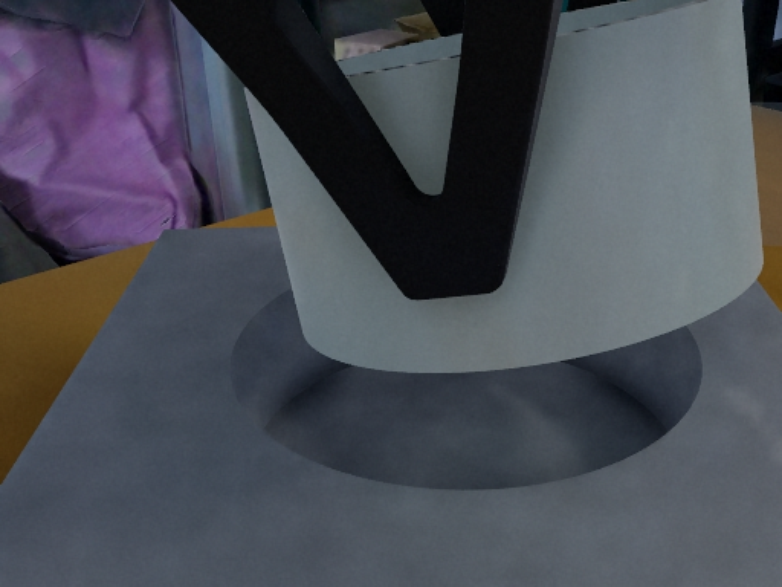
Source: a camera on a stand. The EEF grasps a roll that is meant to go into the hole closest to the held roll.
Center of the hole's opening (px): (461, 342)
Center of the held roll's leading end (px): (522, 279)
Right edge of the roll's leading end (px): (754, 242)
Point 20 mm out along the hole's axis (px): (460, 248)
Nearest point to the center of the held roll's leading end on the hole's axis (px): (460, 286)
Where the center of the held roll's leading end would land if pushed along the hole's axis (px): (520, 335)

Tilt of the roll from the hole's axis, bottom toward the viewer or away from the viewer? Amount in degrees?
9° toward

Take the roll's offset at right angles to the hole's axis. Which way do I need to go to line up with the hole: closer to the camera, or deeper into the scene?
Closer to the camera.

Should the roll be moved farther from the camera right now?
No

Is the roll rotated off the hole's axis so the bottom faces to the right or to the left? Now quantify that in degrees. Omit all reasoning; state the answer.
10° right
